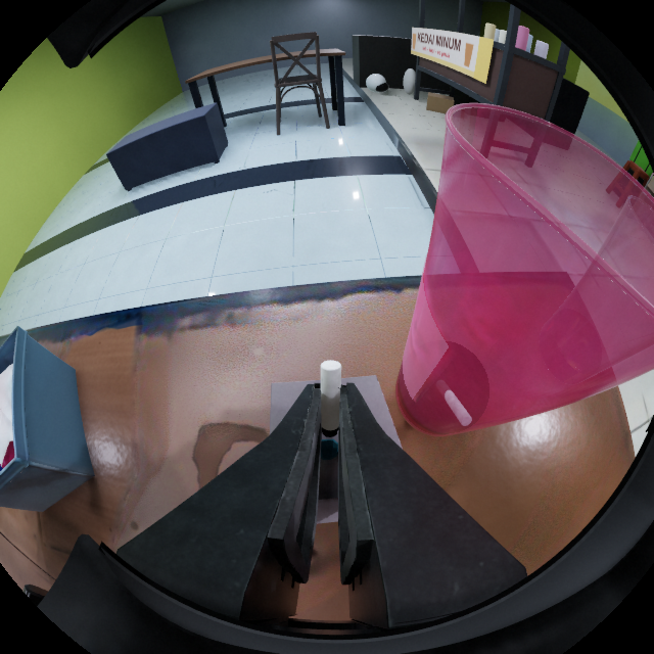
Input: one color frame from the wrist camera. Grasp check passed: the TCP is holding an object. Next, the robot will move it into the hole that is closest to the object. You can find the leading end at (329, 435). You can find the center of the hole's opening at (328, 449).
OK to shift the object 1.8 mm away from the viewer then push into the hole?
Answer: No. That move goes the wrong way. Tilt the object's rear end 13° toward the viewer, pivoting on its leading end. Shift the object 1.8 mm toward the viewer. Then guide it straight in.
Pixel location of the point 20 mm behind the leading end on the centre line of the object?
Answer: (330, 391)
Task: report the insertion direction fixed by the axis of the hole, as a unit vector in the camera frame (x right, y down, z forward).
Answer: [-0.01, 0.83, 0.55]
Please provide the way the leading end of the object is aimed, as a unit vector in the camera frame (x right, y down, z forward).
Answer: [0.00, 0.94, 0.35]
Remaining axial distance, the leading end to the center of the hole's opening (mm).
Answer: 7.0 mm
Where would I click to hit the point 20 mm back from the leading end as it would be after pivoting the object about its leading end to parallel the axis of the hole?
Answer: (330, 400)
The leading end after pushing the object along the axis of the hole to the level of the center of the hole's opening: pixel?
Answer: (329, 445)
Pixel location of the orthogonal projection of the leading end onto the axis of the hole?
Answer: (328, 439)
